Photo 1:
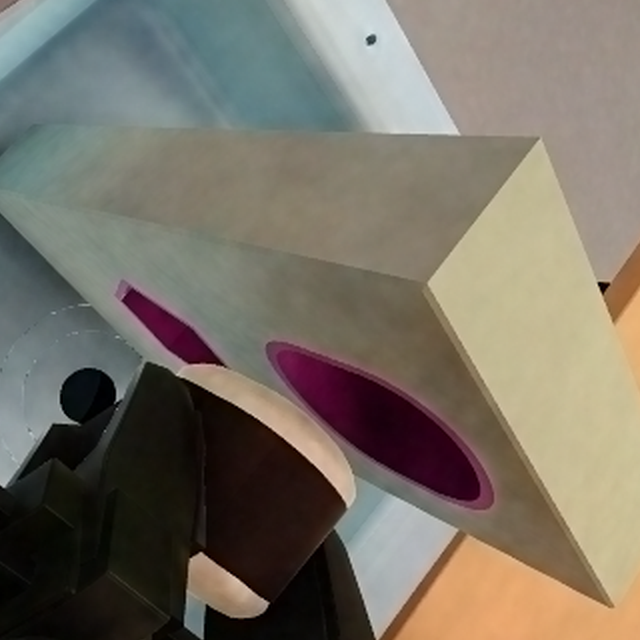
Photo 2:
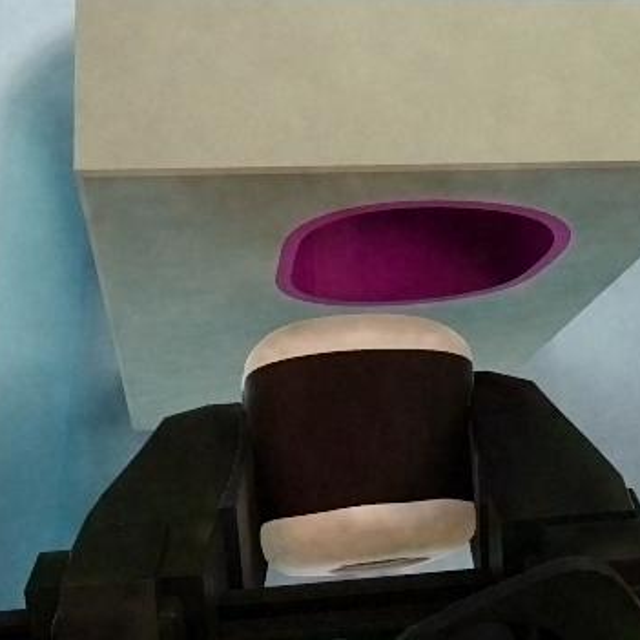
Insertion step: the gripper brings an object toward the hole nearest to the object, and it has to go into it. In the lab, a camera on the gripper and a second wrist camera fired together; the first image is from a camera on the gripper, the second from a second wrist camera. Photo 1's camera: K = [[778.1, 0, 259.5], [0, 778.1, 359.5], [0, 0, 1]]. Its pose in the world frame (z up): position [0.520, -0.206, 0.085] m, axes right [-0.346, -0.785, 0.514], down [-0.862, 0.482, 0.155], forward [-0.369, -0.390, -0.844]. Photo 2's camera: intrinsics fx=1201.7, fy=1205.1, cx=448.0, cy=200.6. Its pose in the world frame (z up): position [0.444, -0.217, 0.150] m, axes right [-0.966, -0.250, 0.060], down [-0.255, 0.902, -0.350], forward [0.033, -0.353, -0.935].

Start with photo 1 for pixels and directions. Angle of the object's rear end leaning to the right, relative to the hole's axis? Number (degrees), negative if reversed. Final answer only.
1
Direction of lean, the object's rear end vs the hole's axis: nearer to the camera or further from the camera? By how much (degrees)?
0°
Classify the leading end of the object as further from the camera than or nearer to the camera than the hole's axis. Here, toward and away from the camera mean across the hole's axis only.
Further
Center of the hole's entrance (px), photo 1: [376, 426]
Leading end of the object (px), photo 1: [282, 413]
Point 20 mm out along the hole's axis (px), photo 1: [308, 516]
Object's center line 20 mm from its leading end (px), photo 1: [212, 503]
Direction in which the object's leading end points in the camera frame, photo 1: [0.61, -0.76, 0.23]
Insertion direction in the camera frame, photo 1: [0.62, -0.75, 0.24]
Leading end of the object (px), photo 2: [348, 335]
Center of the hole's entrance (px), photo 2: [417, 258]
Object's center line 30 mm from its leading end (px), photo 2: [365, 540]
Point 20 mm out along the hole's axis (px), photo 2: [430, 393]
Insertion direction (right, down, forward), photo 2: [-0.10, -0.93, 0.34]
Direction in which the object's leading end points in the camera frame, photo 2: [-0.11, -0.93, 0.34]
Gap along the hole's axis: 8.3 mm
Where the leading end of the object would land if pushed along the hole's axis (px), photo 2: [344, 283]
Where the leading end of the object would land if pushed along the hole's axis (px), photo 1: [310, 377]
